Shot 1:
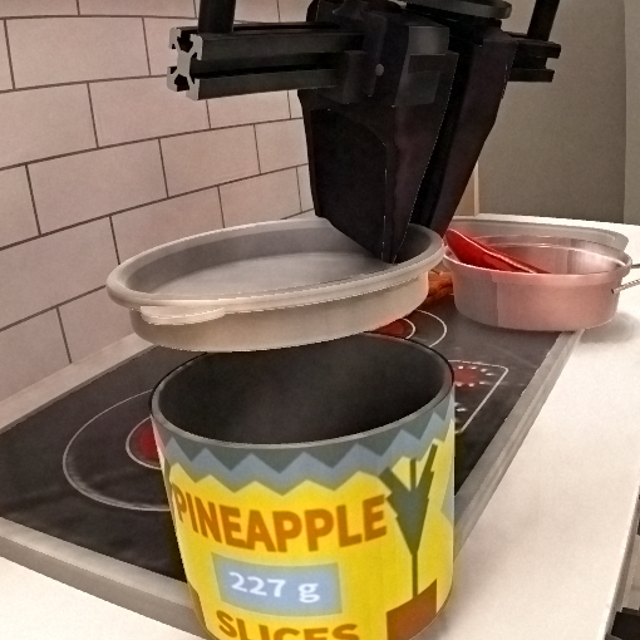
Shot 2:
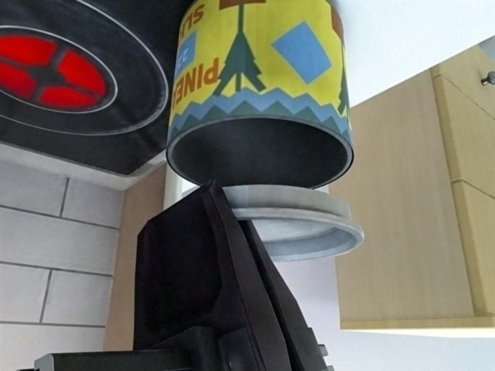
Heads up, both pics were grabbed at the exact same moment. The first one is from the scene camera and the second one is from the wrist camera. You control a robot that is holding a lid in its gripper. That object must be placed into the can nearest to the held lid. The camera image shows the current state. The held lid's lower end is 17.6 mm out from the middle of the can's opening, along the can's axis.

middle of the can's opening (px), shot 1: (300, 377)
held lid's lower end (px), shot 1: (278, 298)
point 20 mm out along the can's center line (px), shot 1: (291, 283)
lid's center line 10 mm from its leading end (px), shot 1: (273, 248)
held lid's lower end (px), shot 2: (260, 215)
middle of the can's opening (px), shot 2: (259, 163)
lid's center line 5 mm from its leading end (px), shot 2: (260, 230)
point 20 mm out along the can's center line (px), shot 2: (258, 219)
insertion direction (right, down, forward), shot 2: [0.02, -0.93, 0.37]
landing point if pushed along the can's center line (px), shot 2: (261, 167)
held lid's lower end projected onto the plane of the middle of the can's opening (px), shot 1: (287, 381)
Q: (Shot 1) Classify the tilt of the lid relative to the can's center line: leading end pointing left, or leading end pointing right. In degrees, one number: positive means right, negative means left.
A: +1
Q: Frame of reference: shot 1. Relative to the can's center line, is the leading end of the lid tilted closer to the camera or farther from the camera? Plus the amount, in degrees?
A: farther, 1 deg
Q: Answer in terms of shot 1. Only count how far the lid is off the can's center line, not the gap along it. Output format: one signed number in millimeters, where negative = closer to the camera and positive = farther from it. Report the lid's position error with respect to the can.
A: -1.1
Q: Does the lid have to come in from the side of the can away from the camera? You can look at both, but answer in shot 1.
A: No
